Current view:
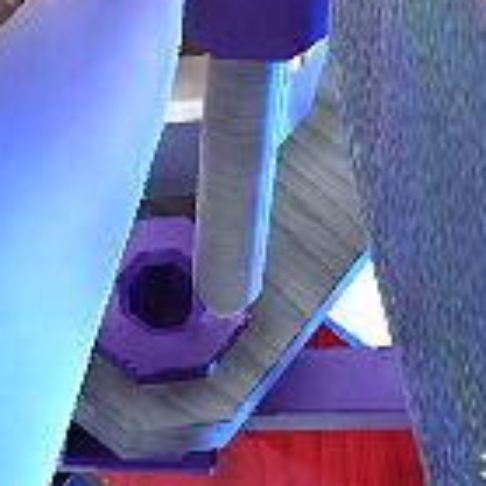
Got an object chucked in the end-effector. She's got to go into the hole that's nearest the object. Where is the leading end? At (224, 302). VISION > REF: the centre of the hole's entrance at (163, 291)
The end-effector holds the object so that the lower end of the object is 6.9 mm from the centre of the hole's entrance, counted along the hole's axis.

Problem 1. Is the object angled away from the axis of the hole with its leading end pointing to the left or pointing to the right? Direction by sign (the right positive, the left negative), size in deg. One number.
4
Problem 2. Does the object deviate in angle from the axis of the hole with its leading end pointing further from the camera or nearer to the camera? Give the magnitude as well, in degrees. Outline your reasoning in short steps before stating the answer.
Leading end at (224, 302)
30 mm back along its center line: (242, 103)
If it were straight, that would be at (255, 170)
The difference has a component of 69.2 px further from the camera
At about 10.1 px/mm, that's 69.2 / 10.1 = 6.9 mm
Its tail end leans asin(6.9 / 30) = 13° that way, so its leading end points nearer to the camera
=> nearer, 13°
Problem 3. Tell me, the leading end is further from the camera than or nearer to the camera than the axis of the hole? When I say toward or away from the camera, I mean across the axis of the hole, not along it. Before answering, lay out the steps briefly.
Leading end at (224, 302), hole at (163, 291)
Gap along the axis ≈ 6.9 mm
Pushed straight in, it lands at (219, 326)
Its miss has a component of 24.5 px nearer to the camera
Scale that way ≈ 8.59 px/mm
Offset = 24.5 / 8.59 = 2.9 mm
=> nearer
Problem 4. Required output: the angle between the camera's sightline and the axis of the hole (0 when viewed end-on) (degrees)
23°
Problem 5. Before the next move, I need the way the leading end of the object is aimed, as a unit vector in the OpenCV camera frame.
[-0.03, 0.62, 0.78]
